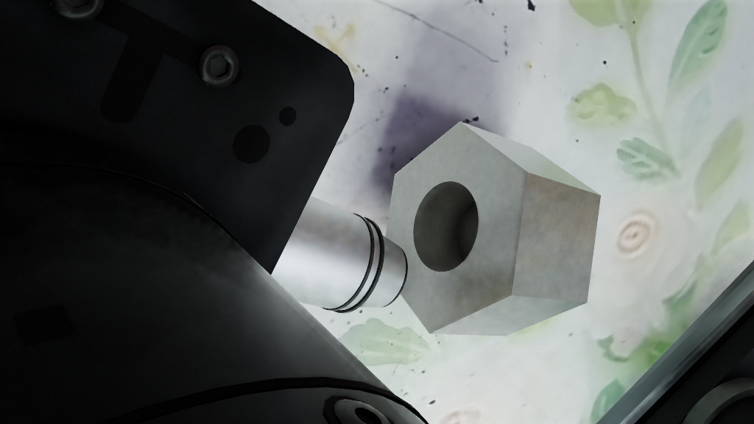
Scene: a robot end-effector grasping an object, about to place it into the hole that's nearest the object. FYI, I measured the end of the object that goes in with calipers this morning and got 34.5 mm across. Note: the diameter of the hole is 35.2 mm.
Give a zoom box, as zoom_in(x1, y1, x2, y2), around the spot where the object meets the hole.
zoom_in(220, 44, 600, 424)
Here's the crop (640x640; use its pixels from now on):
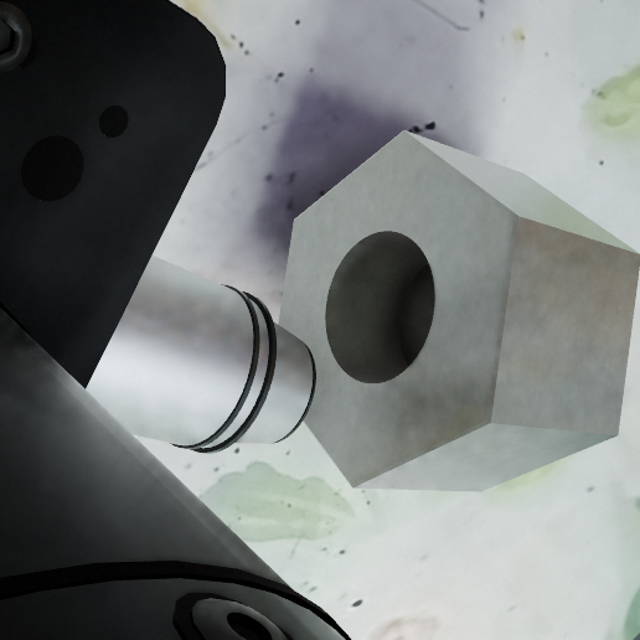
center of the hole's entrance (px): [376, 306]
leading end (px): [278, 389]
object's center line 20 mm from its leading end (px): [206, 366]
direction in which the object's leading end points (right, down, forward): [0.75, 0.31, 0.59]
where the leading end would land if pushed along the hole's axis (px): [347, 397]
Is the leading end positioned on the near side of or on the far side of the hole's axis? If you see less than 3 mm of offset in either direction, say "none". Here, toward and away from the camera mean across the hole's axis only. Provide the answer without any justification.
far side
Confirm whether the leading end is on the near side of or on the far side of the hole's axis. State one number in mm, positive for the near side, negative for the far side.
-5.3
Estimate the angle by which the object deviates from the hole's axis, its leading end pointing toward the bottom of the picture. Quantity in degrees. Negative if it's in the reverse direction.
9
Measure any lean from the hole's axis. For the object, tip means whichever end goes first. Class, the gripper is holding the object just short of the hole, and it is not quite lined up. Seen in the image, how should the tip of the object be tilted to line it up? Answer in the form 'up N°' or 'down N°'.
up 9°
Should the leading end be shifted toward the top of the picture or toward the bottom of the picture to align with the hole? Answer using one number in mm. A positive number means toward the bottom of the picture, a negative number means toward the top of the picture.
-21.6
